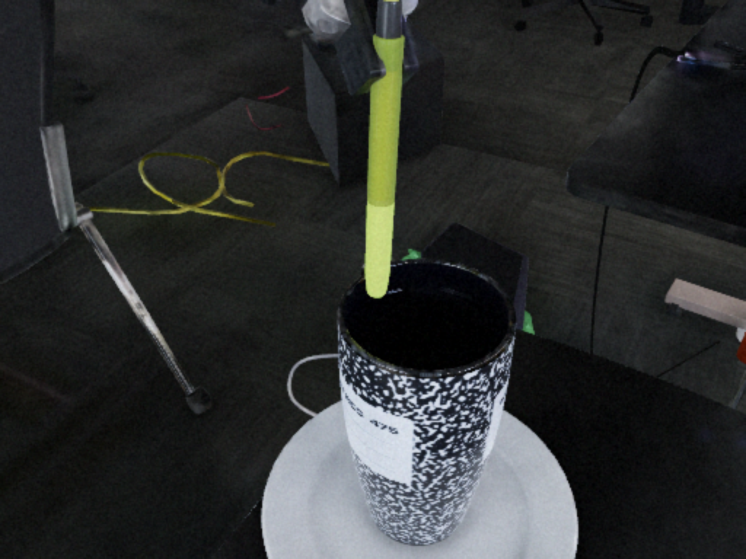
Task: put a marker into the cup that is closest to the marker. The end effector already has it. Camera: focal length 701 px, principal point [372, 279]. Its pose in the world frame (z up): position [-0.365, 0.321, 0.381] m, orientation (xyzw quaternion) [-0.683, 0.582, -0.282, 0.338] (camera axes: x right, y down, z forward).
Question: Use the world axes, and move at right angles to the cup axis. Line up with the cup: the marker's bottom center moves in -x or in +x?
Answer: -x
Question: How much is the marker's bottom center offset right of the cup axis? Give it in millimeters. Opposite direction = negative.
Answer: -24.5
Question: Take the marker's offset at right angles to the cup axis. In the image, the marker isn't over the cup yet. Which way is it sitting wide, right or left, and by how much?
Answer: Left, 24.5 mm
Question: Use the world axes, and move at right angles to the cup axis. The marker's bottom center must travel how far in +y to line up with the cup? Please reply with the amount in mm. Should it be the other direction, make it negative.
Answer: -25.3
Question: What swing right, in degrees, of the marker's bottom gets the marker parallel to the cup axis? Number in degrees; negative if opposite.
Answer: 2
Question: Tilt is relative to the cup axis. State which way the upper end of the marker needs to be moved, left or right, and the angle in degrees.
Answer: Left, 2 degrees
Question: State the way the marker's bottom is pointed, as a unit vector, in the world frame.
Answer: [-0.08, 0.03, -1.00]
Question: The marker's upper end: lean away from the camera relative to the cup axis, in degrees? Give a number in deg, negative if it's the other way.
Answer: 4
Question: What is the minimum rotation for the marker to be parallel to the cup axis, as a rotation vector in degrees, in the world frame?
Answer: [-2, -5, 0]
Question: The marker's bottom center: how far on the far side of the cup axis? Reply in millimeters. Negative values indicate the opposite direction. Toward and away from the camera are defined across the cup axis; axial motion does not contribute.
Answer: 8.2
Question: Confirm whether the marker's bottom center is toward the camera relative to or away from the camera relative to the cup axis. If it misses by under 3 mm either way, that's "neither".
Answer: away
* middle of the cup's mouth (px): [426, 310]
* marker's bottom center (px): [376, 293]
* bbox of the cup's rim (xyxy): [343, 261, 509, 368]
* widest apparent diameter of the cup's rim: 166 px
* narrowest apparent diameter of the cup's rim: 107 px
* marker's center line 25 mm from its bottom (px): [378, 250]
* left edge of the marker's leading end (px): [366, 293]
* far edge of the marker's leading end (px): [376, 288]
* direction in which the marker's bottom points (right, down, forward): [-0.04, 0.83, 0.55]
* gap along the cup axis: 3.0 mm
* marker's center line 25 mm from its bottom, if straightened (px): [376, 252]
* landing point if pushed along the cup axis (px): [376, 298]
